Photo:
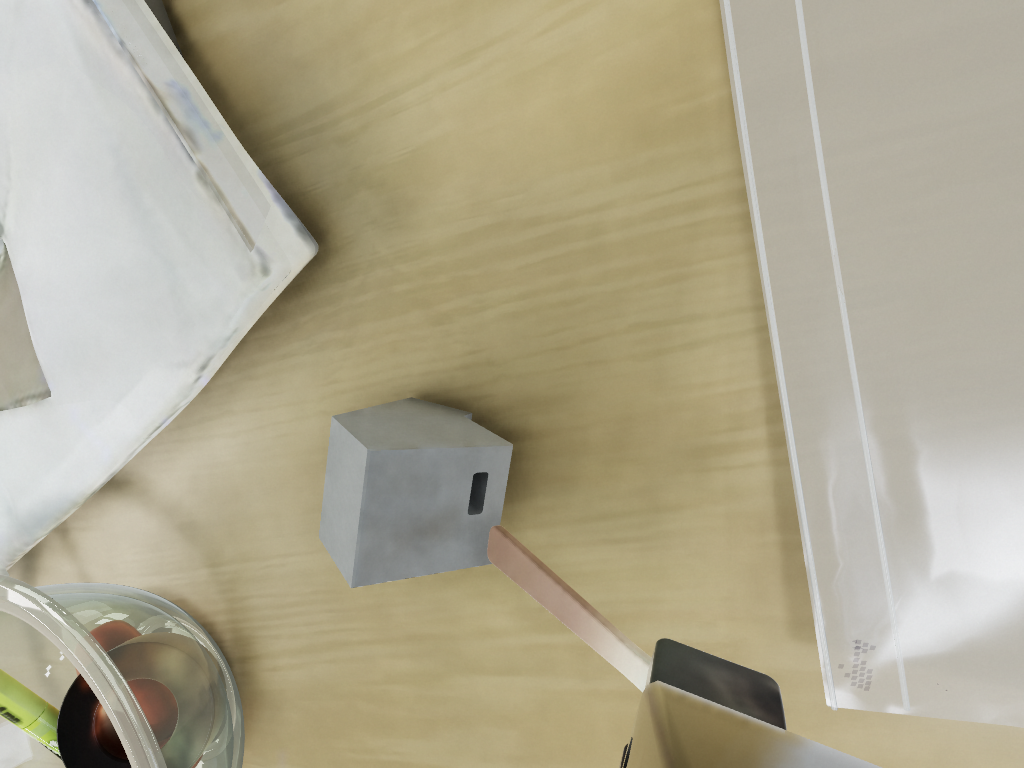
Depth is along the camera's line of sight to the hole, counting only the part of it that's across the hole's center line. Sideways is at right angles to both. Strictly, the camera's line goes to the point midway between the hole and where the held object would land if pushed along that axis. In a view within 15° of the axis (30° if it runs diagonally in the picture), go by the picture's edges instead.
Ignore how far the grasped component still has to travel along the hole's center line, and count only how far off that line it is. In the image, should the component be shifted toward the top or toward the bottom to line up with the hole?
Toward the top

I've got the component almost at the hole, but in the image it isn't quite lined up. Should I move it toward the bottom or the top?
top
